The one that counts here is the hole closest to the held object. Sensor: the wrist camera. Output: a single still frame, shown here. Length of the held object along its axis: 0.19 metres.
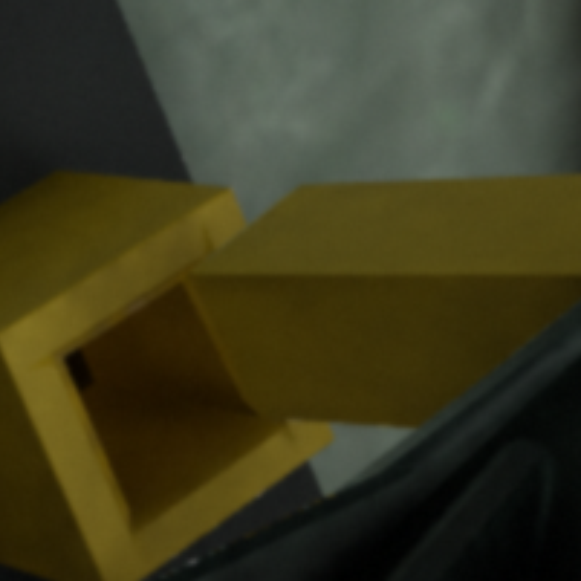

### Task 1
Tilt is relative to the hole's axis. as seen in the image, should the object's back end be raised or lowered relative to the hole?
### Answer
it should be lowered.
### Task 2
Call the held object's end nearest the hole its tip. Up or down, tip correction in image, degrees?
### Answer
Up 5°
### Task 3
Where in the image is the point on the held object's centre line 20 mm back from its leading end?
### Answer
(421, 302)
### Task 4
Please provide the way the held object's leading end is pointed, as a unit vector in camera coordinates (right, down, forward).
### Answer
[-0.69, 0.08, 0.72]
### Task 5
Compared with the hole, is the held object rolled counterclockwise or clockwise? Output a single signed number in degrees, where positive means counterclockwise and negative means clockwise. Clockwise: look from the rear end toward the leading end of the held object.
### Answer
4
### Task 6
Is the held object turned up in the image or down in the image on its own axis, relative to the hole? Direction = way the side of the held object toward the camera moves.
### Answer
down
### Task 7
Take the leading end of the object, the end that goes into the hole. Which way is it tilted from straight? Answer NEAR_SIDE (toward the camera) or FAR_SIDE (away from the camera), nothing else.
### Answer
NEAR_SIDE
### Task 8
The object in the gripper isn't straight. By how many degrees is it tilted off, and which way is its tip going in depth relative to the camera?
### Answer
3°, tip toward the camera
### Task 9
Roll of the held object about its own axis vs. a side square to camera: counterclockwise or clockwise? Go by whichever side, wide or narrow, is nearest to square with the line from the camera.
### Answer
counterclockwise
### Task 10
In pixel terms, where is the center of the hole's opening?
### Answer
(173, 390)
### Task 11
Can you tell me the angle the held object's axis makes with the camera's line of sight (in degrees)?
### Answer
38
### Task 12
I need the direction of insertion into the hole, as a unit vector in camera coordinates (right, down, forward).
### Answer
[-0.63, 0.01, 0.77]
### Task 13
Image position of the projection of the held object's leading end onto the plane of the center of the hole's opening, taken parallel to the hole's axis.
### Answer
(181, 287)
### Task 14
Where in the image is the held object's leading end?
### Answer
(261, 300)
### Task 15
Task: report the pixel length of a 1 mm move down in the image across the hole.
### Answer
11.8
